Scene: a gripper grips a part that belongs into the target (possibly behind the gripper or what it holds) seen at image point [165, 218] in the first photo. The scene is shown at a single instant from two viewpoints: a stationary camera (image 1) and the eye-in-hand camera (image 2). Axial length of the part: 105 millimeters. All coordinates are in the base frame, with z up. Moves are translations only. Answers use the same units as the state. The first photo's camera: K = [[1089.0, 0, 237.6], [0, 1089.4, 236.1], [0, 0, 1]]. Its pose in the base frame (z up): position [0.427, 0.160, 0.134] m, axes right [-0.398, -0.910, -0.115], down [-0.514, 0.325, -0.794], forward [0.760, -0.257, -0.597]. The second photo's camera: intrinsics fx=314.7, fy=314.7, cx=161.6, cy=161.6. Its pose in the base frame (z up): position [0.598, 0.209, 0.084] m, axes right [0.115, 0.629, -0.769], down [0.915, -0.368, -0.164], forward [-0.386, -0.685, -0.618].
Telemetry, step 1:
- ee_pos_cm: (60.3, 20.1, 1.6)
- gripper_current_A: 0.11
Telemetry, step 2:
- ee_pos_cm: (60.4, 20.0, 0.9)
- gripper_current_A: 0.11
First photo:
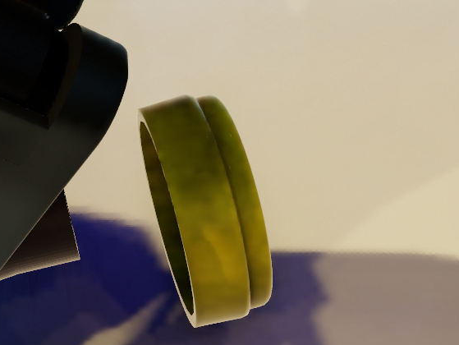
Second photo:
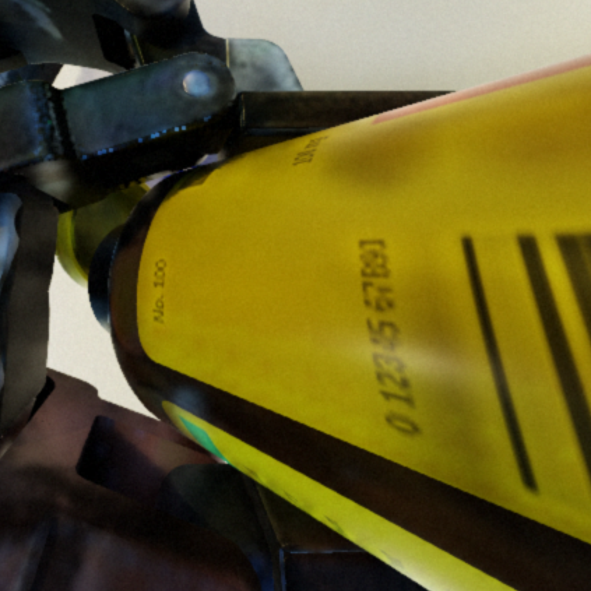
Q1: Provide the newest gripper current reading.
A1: 0.11 A

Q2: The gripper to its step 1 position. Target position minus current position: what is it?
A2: (-0.1, 0.1, 0.7)

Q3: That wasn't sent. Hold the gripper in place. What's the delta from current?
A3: (0.0, 0.0, 0.0)
